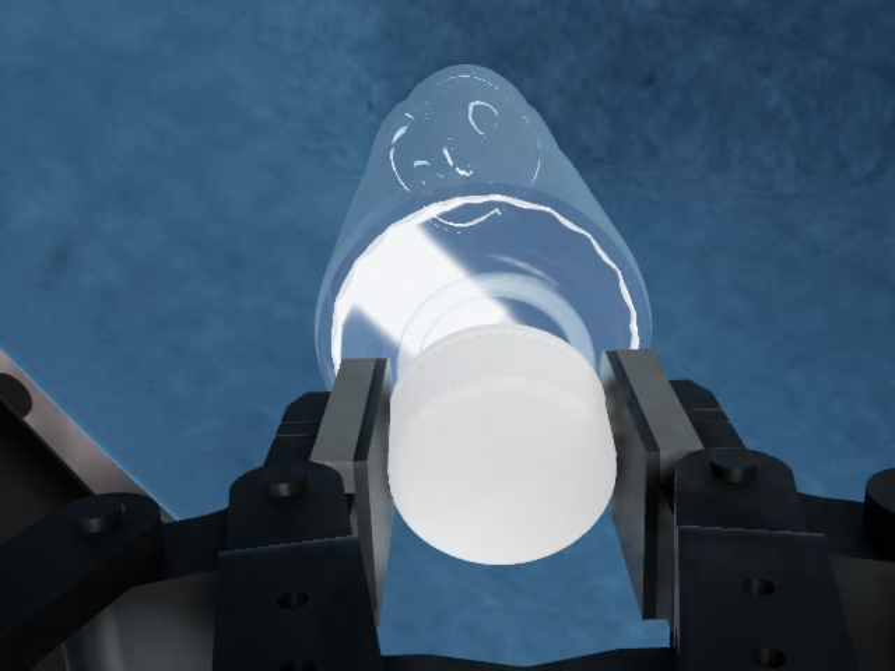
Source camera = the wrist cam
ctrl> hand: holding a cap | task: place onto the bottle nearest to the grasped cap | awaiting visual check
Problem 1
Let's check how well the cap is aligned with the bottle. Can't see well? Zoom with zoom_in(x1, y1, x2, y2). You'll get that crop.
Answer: zoom_in(360, 190, 770, 600)
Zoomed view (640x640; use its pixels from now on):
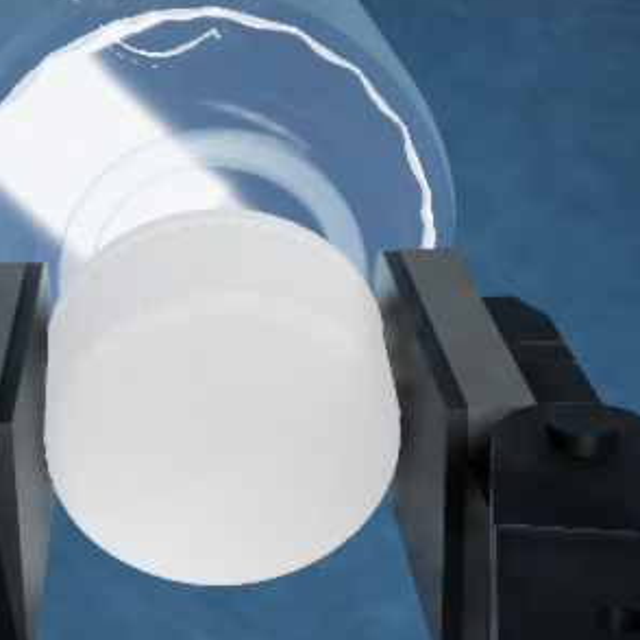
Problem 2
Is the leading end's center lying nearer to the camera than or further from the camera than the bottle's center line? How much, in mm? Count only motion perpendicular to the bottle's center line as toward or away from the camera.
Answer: further, 2 mm
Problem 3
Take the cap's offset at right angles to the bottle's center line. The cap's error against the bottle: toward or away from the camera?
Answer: Away
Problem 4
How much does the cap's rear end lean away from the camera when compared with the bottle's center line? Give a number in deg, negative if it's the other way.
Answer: 9
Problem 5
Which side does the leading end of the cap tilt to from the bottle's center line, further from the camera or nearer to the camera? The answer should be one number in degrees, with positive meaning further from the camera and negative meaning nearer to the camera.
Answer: -9
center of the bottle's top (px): (212,288)
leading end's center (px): (214,358)
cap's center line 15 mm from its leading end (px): (223,452)
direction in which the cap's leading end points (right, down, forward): [-0.01, -0.47, 0.88]
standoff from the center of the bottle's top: 13 mm
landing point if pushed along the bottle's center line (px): (209,307)
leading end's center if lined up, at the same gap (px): (217,337)
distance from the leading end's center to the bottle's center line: 2 mm
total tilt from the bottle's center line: 9°
